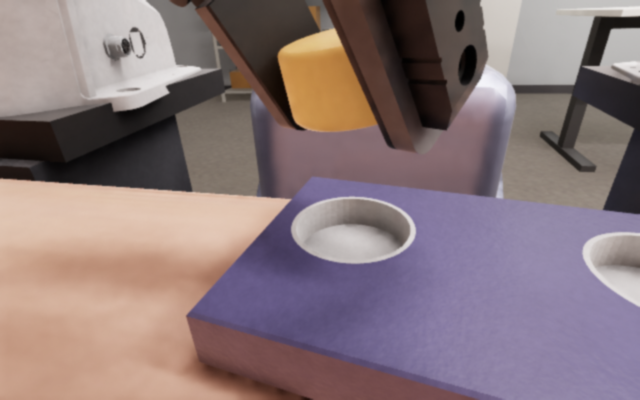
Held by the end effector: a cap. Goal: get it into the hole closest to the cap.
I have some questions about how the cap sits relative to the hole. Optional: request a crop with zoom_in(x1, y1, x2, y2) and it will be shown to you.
zoom_in(200, 50, 550, 400)
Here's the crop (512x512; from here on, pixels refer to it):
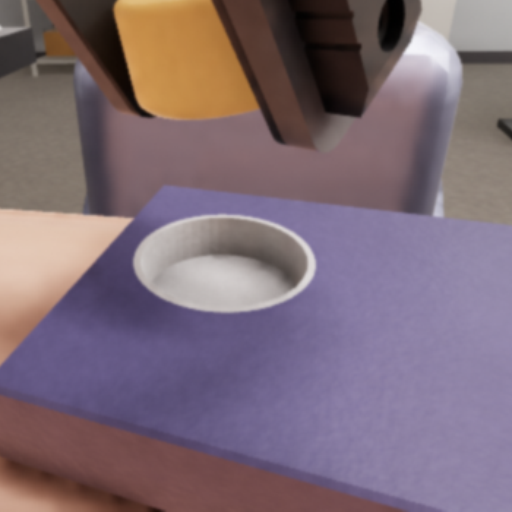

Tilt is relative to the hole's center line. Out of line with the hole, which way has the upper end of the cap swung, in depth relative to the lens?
Toward the lens

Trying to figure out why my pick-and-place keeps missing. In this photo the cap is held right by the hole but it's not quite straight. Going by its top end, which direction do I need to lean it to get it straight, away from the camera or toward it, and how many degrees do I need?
Away from the camera, 5.3°

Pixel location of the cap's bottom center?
[229, 83]

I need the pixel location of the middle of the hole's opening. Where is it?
[223, 256]

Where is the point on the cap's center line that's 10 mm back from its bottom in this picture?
[218, 20]

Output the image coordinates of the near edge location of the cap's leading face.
[231, 119]

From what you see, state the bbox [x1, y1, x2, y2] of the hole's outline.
[140, 217, 308, 306]

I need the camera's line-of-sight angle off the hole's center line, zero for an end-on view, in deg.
58.0

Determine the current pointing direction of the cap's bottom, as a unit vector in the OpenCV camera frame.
[0.22, 0.83, 0.52]

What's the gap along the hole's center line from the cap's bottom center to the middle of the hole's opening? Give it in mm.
34 mm

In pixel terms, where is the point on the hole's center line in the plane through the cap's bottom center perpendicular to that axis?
[224, 82]

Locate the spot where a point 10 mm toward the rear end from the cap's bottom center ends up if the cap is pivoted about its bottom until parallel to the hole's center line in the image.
[230, 18]
